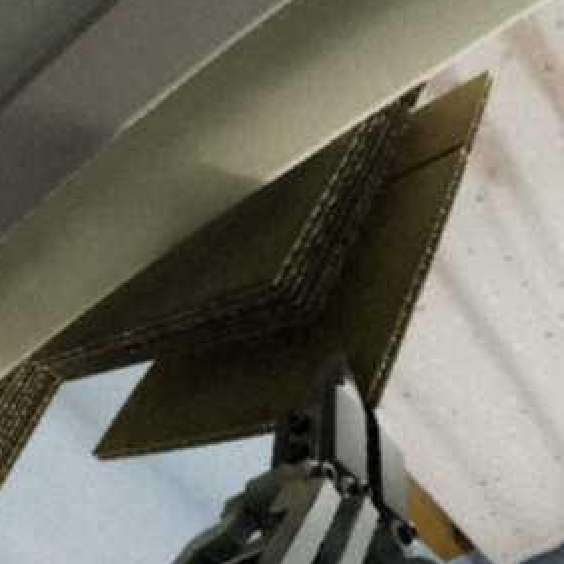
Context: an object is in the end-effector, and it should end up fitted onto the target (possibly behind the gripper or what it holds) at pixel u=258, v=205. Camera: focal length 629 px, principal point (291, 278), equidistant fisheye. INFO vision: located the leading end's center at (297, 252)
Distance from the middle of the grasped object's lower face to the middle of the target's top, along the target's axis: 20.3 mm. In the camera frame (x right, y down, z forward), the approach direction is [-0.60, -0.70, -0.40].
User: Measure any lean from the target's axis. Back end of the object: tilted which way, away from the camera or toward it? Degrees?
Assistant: Toward the camera, 4°
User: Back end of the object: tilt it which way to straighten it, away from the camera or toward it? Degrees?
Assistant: Away from the camera, 4°
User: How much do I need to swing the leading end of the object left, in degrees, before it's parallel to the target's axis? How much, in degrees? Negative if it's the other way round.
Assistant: -2
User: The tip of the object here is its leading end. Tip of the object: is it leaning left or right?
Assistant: Left.
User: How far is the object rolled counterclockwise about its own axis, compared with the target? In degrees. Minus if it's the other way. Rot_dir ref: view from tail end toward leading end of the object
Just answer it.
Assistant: 0
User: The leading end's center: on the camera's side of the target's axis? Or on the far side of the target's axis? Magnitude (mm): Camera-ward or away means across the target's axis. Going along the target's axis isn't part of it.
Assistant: Hard to tell from this view: somewhere between 45 mm to the camera's side and 30 mm to the camera's side. I'd look again from closer, or from another side.
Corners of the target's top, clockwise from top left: (233, 156), (444, 46), (317, 323), (62, 384)
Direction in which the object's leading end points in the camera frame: [-0.64, -0.69, -0.33]
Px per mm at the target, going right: 2.0
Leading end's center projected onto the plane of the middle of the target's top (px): (271, 220)
